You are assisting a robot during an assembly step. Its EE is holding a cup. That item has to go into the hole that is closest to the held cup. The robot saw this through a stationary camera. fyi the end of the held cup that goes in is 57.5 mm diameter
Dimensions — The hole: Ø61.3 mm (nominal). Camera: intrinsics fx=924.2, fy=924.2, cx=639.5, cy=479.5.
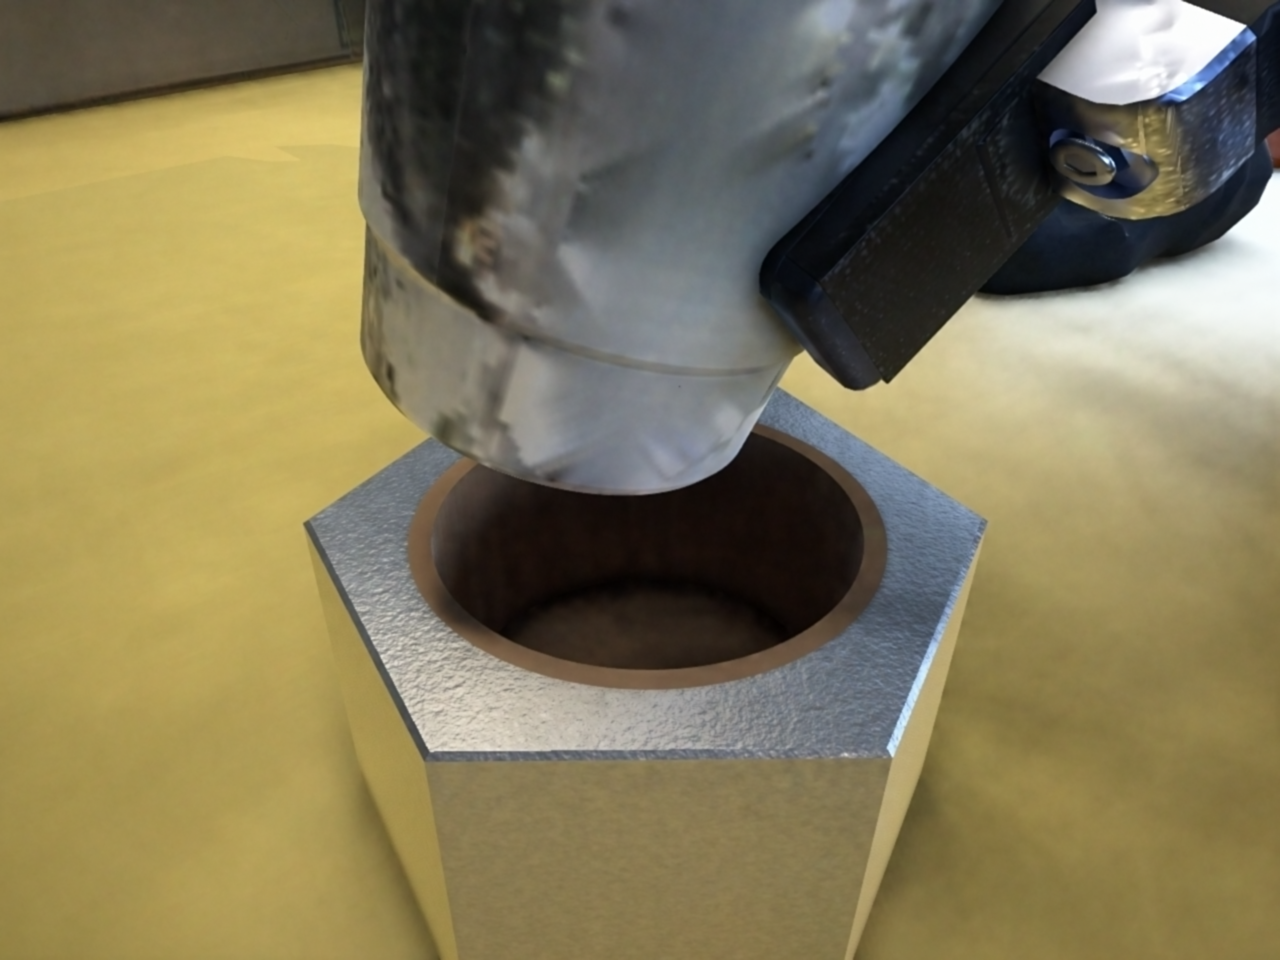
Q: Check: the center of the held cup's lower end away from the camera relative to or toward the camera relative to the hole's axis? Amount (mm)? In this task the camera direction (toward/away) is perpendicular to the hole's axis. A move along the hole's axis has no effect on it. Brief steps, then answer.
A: Lower end at (558, 383), hole at (648, 518)
Gap along the axis ≈ 23.2 mm
Pushed straight in, it lands at (564, 531)
Its miss has a component of 11.9 px toward the camera
Scale that way ≈ 4.14 px/mm
Offset = 11.9 / 4.14 = 2.9 mm
Final answer: Toward, 2.9 mm
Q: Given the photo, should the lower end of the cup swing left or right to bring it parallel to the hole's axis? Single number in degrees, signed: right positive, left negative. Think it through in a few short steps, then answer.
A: Lower end at (558, 383)
30 mm back along its center line: (628, 152)
If it were straight, that would be at (548, 137)
The difference has a component of 80.5 px right
At about 9.17 px/mm, that's 80.5 / 9.17 = 8.8 mm
Its upper end leans asin(8.8 / 30) = 17° that way, so its lower end points left
Final answer: 17
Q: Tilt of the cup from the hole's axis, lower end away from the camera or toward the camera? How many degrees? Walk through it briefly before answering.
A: If it were straight, the cup would be seen about 63° from end-on
It's seen about 61° from end-on
Its upper end leans 63 - 61 = 2° toward the camera, so its lower end points away from the camera
Final answer: Away, 2°
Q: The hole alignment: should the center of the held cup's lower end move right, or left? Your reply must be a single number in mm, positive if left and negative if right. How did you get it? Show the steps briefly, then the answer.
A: Lower end at (558, 383), hole at (648, 518)
Gap along the axis ≈ 23.2 mm
Pushed straight in, it lands at (564, 531)
Its miss has a component of 84.2 px left
Scale that way ≈ 7.05 px/mm
Offset = 84.2 / 7.05 = 11.9 mm
Final answer: -11.9
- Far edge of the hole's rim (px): (640, 414)
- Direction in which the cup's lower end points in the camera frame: [-0.30, 0.79, 0.54]
